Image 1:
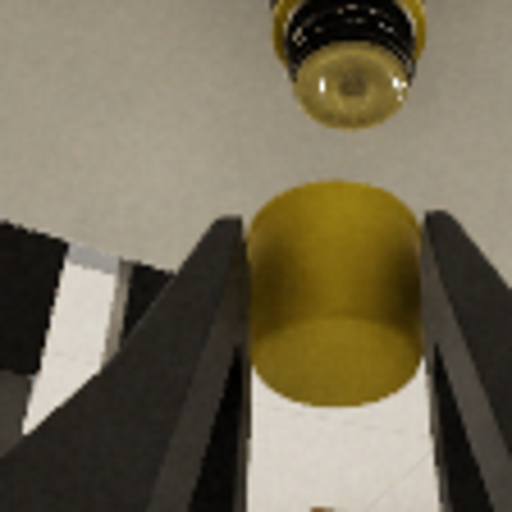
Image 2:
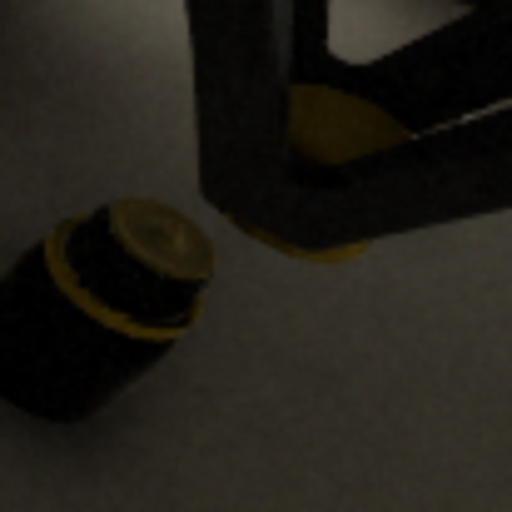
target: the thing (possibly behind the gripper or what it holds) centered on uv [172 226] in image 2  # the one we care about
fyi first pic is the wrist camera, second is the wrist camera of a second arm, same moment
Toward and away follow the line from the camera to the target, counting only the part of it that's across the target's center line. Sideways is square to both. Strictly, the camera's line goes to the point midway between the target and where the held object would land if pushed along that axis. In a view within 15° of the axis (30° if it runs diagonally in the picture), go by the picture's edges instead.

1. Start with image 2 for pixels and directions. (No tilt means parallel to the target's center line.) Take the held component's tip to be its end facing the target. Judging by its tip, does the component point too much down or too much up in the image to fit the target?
down

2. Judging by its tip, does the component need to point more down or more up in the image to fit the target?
up

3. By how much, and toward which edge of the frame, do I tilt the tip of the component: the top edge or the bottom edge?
3° toward the top edge

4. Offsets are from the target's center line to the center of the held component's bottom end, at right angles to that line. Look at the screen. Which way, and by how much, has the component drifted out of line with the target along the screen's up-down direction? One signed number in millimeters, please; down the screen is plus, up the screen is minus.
+7 mm

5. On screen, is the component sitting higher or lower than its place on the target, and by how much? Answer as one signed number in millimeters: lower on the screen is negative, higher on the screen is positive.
-7 mm

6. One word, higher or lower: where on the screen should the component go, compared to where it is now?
higher
